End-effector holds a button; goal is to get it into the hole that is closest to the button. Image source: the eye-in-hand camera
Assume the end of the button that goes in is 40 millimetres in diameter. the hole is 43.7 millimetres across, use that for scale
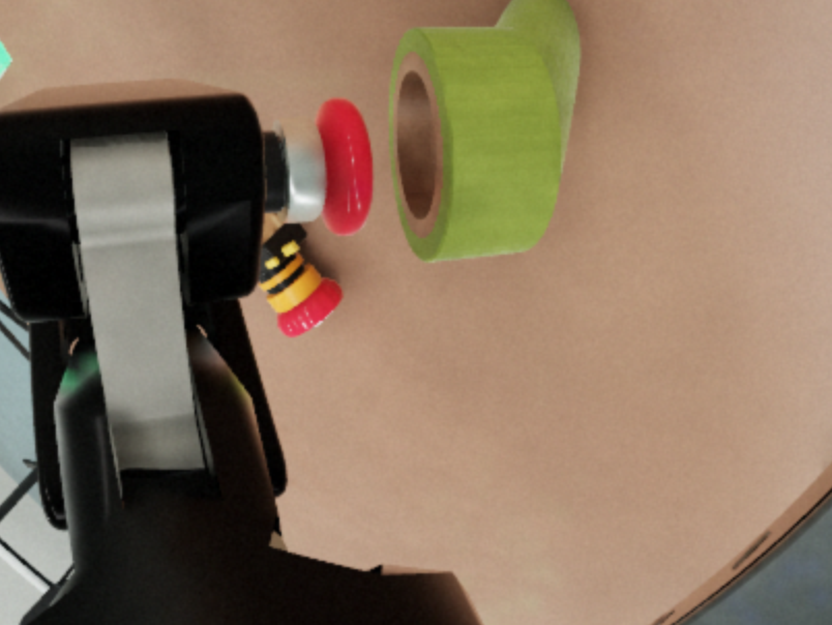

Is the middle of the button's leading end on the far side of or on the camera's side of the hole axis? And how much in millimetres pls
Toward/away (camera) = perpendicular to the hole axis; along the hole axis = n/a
Unclear from this view: probably between 1.0 mm to the far side and 11.0 mm to the far side. I'd look again from closer, or from another side.
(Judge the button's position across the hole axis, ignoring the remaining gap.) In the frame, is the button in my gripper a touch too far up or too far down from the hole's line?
down
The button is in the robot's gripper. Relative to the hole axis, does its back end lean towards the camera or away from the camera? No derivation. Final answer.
Towards
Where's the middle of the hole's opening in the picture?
(414, 145)
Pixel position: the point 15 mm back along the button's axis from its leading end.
(306, 169)
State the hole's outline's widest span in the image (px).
150
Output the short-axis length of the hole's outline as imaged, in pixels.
39
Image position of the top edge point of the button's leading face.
(351, 101)
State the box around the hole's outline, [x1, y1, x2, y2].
[396, 70, 436, 220]
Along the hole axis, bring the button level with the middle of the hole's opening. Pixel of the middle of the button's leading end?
(412, 162)
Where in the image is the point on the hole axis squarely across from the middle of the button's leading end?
(356, 148)
